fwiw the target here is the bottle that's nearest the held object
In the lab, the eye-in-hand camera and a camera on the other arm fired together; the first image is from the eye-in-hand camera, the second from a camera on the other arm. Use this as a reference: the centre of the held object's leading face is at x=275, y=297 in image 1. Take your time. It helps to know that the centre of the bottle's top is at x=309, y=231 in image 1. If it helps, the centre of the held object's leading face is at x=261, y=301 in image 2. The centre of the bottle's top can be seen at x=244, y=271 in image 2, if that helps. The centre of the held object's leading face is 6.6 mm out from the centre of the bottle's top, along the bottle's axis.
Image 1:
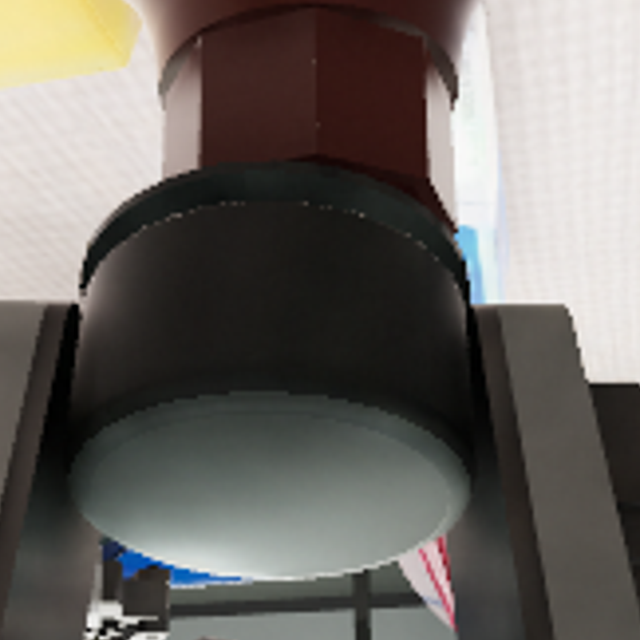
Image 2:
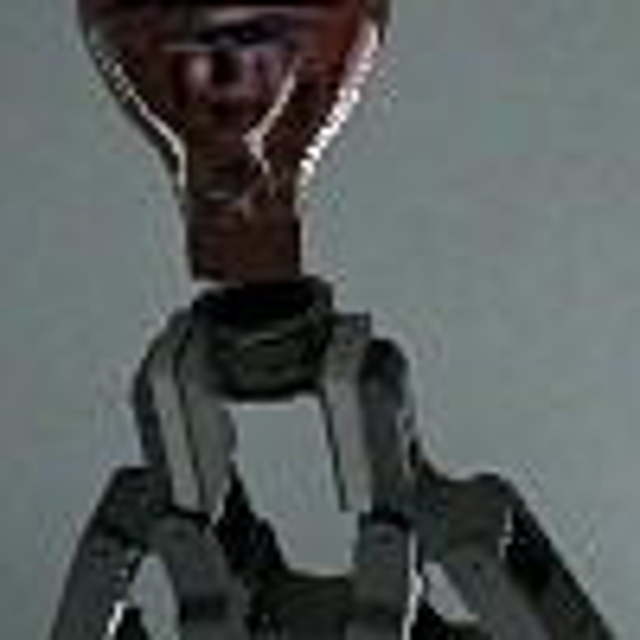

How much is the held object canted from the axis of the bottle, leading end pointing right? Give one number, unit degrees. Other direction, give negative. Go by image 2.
-5
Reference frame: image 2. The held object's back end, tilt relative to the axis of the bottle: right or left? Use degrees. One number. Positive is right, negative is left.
5
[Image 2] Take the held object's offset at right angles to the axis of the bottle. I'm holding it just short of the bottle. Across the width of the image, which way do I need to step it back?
To the left.
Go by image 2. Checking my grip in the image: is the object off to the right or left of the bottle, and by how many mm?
Right, 3.2 mm
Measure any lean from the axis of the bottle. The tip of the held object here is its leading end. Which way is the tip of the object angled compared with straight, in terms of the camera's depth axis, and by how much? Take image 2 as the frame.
Toward the camera, 12°
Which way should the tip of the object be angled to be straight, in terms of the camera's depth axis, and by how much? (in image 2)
Away from the camera, 12°
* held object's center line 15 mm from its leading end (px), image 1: x=271, y=467
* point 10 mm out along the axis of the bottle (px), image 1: x=311, y=347
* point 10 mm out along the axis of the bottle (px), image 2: x=246, y=320
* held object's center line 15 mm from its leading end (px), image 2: x=270, y=367
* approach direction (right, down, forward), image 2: [-0.01, -0.99, -0.17]
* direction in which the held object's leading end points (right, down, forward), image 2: [-0.07, -0.92, -0.38]
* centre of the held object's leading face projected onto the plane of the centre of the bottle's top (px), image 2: x=260, y=270
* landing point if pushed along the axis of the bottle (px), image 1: x=275, y=220
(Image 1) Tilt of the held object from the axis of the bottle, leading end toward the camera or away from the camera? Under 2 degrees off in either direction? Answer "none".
away
